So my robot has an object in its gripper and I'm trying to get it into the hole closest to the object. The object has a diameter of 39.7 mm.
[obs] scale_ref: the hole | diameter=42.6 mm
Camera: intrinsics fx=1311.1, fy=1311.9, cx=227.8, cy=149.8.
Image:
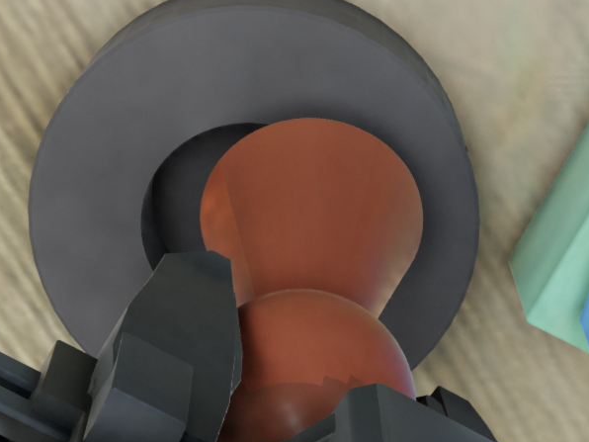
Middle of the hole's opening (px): (250, 228)
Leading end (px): (311, 216)
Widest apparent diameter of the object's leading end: 221 px
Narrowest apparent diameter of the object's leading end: 195 px
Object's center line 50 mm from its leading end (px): (302, 376)
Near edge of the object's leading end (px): (324, 115)
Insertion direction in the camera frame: [0.08, -0.31, 0.95]
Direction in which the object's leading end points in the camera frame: [0.08, -0.42, 0.90]
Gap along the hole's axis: 14 mm
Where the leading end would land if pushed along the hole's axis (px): (312, 189)
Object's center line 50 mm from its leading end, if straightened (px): (303, 343)

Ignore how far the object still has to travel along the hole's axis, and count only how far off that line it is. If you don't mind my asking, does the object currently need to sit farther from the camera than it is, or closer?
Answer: farther

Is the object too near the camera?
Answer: Yes

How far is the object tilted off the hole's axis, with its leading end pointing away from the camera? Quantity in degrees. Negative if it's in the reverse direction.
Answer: -6.4
